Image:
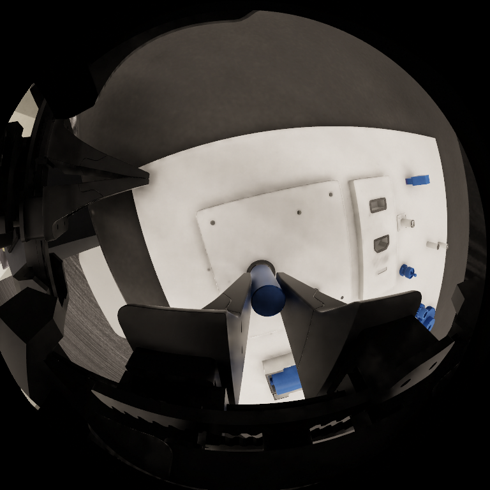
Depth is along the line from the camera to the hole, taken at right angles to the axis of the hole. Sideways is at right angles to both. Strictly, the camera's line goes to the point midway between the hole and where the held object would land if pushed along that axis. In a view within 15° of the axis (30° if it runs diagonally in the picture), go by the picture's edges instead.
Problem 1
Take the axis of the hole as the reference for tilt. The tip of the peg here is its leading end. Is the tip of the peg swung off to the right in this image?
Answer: Yes.

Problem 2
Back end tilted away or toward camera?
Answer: toward

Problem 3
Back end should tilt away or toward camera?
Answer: away

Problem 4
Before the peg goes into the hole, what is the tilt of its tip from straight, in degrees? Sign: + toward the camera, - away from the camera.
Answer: -7.5°
